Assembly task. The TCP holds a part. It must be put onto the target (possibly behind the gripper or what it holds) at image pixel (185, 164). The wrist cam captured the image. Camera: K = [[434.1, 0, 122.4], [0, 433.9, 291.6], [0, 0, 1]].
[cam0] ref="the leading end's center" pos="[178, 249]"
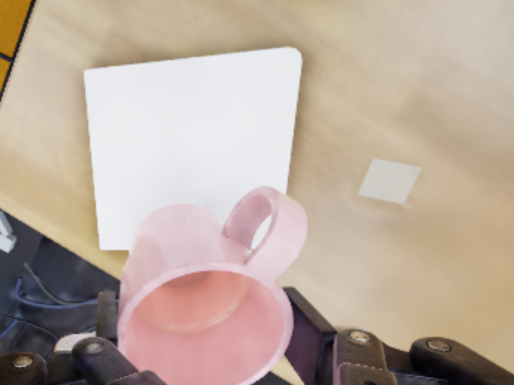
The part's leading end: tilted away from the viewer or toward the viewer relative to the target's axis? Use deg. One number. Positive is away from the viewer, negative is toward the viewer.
-1
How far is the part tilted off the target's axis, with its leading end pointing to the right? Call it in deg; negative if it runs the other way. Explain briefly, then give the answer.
Leading end at [178, 249]
50 mm back along its center line: [196, 312]
If it were straight, that would be at [164, 301]
The difference has a component of 34.6 px to the right
At about 2.66 px/mm, that's 34.6 / 2.66 = 13.0 mm
Its tail end leans asin(13.0 / 50) = 15° that way, so its leading end points to the left
=> -15
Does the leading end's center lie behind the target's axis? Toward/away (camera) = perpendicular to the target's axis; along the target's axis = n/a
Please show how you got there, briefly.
Leading end at [178, 249], target at [185, 164]
Gap along the axis ≈ 26.4 mm
Pushed straight on, it lands at [184, 229]
Its miss has a component of 62.6 px away from the viewer
Scale that way ≈ 1.94 px/mm
Offset = 62.6 / 1.94 = 32.3 mm
=> yes
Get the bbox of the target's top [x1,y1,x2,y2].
[78, 45, 304, 252]
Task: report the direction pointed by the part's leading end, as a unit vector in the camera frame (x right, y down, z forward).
[-0.03, -0.56, 0.83]
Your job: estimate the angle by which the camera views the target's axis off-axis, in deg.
14°
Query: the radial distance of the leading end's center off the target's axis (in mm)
33.6 mm
